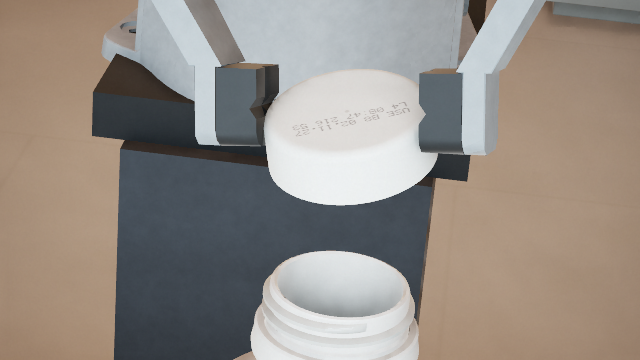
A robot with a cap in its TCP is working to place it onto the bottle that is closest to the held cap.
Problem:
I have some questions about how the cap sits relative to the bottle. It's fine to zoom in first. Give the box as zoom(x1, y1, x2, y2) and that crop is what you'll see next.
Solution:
zoom(220, 20, 560, 360)
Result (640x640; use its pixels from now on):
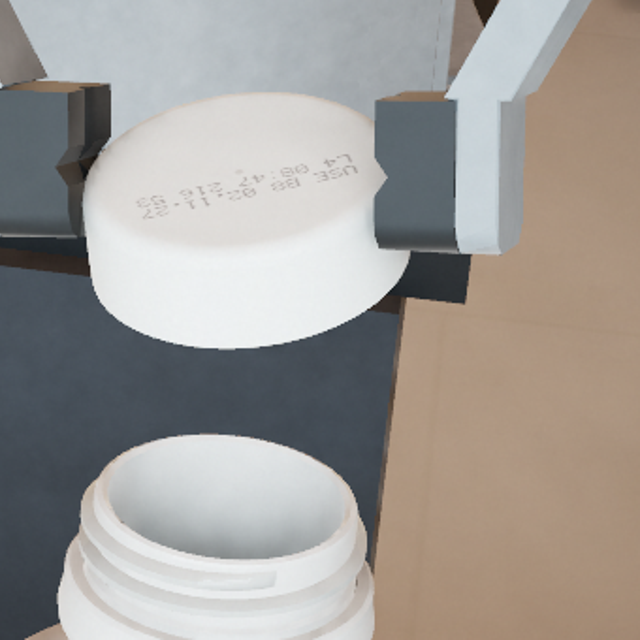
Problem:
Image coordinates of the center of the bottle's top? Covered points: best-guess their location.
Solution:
(226, 495)
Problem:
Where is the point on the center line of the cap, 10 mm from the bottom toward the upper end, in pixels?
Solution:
(242, 189)
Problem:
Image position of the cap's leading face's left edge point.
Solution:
(93, 268)
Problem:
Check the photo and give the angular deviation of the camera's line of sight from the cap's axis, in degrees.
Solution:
57°
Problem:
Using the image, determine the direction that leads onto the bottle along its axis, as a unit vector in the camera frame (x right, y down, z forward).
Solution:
[-0.08, 0.89, 0.44]
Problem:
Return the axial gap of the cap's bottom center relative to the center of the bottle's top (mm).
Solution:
33.0 mm
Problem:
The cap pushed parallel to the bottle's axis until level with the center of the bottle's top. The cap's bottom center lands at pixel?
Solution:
(228, 496)
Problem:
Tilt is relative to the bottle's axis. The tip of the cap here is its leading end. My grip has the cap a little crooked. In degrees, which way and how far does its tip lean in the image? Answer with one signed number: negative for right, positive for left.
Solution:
-11°
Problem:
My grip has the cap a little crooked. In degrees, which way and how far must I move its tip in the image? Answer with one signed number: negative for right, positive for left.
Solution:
11°
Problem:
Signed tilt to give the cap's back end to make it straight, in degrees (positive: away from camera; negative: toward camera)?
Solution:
+8°
